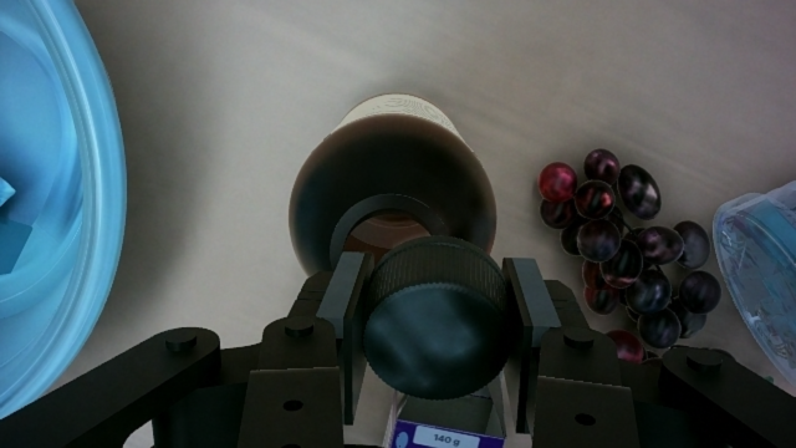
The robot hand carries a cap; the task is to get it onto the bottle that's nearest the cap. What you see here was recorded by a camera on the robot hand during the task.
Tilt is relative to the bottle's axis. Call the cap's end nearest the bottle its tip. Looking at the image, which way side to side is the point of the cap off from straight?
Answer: Right
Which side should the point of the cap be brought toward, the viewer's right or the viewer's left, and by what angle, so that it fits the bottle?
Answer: The viewer's left, 3.8°
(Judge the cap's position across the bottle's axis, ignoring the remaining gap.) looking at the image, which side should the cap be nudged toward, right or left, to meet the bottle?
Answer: left
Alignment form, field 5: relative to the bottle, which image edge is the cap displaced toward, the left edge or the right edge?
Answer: Right edge
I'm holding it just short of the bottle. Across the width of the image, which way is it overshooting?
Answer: To the right.
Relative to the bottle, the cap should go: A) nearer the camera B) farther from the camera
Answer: A
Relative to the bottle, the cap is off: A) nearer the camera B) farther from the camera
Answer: B
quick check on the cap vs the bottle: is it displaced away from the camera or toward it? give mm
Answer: away from the camera, 1 mm
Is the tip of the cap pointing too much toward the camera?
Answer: Yes
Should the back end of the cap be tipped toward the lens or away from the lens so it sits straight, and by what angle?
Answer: Toward the lens, 13.2°
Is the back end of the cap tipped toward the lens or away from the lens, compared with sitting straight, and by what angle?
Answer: Away from the lens, 13.2°
